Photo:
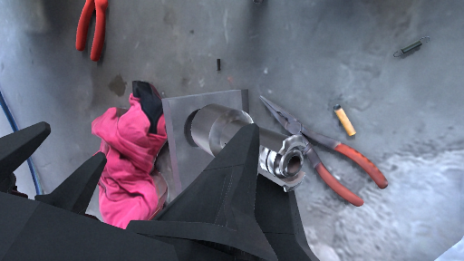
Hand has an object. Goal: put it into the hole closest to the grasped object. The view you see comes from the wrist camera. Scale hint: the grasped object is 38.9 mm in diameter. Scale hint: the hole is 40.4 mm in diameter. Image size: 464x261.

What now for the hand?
Tilt the object's back end 6° up in the image, pivoting on its leading end. Shift the object 0.38 cm down in the image and 1.25 cm away from the camera. Then push it straight in.
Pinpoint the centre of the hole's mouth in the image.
(203, 129)
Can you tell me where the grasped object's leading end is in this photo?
(213, 127)
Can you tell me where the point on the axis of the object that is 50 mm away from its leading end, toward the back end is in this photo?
(249, 143)
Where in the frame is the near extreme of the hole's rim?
(184, 124)
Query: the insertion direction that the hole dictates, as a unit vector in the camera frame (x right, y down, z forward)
[-0.58, -0.13, 0.81]
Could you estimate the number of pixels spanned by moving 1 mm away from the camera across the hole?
0.9
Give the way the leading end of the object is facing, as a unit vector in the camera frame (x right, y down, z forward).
[-0.54, -0.23, 0.81]
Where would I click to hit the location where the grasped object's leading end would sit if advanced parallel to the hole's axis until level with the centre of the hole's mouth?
(192, 122)
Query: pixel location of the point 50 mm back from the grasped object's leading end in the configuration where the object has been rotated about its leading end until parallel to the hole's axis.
(252, 136)
